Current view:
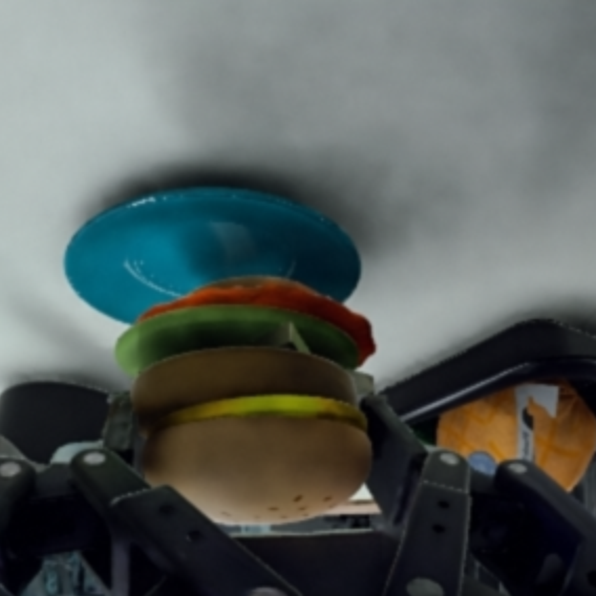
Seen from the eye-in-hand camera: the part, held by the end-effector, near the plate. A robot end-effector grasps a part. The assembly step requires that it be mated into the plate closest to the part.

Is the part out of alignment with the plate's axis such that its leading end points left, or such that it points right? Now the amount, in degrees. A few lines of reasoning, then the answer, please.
Leading end at (250, 312)
50 mm back along its center line: (255, 466)
If it were straight, that would be at (250, 467)
The difference has a component of 4.9 px right
At about 3.39 px/mm, that's 4.9 / 3.39 = 1.4 mm
Its tail end leans asin(1.4 / 50) = 2° that way, so its leading end points left
=> Left, 2°
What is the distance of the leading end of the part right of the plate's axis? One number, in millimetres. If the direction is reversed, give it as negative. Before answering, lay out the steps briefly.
Leading end at (250, 312), plate at (211, 283)
Gap along the axis ≈ 11.5 mm
Pushed straight in, it lands at (250, 281)
Its miss has a component of 38.9 px right
Scale that way ≈ 2.99 px/mm
Offset = 38.9 / 2.99 = 13.0 mm
=> 13.0
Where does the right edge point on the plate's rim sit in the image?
(350, 285)
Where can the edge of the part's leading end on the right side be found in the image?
(326, 311)
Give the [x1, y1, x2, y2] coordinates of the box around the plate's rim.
[71, 199, 352, 336]
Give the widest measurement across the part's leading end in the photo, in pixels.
153 px
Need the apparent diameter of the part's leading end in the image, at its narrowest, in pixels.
70 px
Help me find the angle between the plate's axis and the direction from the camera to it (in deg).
62°
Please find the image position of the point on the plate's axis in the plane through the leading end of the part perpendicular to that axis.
(210, 314)
